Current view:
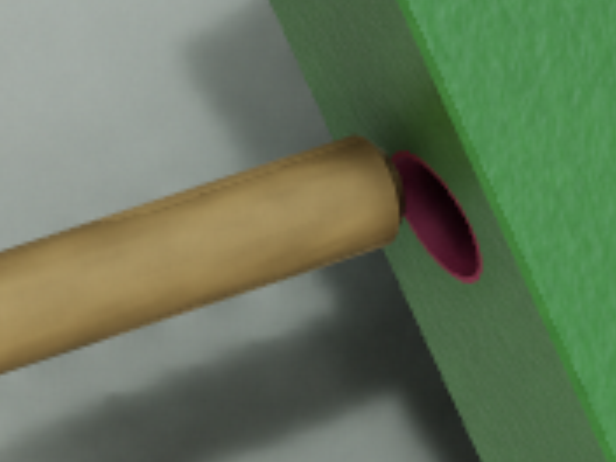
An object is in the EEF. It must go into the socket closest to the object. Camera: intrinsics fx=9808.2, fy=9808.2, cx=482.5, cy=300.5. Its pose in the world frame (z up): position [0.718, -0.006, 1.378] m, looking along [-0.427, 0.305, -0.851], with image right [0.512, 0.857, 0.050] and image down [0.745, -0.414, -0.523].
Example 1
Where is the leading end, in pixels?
(384, 185)
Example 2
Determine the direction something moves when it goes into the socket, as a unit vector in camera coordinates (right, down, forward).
[0.79, -0.50, 0.35]
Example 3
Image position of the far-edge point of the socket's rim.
(415, 229)
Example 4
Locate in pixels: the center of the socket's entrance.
(435, 217)
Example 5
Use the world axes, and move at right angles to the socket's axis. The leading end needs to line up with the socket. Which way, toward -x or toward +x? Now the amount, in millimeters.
3.9 mm +x
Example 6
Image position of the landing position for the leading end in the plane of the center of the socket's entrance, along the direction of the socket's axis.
(402, 174)
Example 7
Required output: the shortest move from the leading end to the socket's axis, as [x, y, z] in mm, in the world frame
[3.9, 0.4, -0.5]
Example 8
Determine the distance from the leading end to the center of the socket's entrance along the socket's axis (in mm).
1.5
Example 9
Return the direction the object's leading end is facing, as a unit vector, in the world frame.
[0.04, 0.99, -0.17]
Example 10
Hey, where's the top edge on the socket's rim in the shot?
(399, 158)
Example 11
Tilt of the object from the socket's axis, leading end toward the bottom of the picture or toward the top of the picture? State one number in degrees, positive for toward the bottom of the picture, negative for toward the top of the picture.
12.0
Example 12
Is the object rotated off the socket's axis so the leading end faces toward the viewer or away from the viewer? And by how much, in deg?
5.1 degrees away
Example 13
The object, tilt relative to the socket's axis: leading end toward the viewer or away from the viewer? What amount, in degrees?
5.1 degrees away
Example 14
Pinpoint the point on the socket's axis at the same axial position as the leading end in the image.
(418, 227)
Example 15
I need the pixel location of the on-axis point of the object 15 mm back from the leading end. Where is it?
(195, 248)
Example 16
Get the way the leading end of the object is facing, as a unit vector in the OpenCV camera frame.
[0.86, -0.29, 0.43]
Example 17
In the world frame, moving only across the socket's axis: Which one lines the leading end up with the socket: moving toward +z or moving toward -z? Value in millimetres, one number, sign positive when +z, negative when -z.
-0.5
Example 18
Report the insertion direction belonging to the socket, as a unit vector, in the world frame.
[-0.11, 0.99, 0.00]
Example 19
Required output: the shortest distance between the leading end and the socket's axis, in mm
3.9
